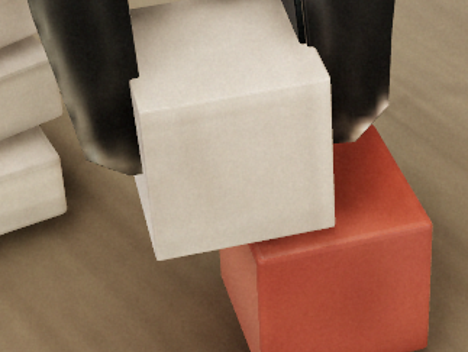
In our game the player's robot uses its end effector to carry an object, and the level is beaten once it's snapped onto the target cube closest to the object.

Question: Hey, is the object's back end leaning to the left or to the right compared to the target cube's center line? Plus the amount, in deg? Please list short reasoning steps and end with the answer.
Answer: Lower end at (227, 189)
20 mm back along its center line: (219, 89)
If it were straight, that would be at (221, 89)
The difference has a component of 2.3 px to the left
At about 6.45 px/mm, that's 2.3 / 6.45 = 0.4 mm
Its back end leans asin(0.4 / 20) = 1° that way, so its lower end points to the right
Answer: Left, 1 degree
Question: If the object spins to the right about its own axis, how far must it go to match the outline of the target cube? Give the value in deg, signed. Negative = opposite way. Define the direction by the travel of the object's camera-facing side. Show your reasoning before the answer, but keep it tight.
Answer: Across its lower end, its midline runs from (141, 205) to (312, 173)
Matched to the target cube, that would run from (142, 208) to (311, 171)
So it's rolled about 3° to the left
Answer: 3
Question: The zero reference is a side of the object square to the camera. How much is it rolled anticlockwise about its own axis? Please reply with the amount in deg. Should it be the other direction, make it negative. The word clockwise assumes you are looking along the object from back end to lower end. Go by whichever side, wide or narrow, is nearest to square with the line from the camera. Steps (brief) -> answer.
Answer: Across its lower end, its midline runs from (141, 205) to (312, 173)
Square to the camera, that would run from (140, 197) to (315, 182)
So it's rolled about 9° anticlockwise
Answer: 9
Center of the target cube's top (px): (319, 186)
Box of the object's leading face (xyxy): [128, 124, 336, 262]
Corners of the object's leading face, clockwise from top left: (128, 154), (291, 124), (336, 227), (156, 262)
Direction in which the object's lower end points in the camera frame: [0.06, 0.82, 0.57]
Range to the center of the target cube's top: 23.9 cm
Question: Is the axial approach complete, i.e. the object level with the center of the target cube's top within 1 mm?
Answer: Yes
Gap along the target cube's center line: 0.6 mm
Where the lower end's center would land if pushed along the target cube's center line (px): (228, 192)
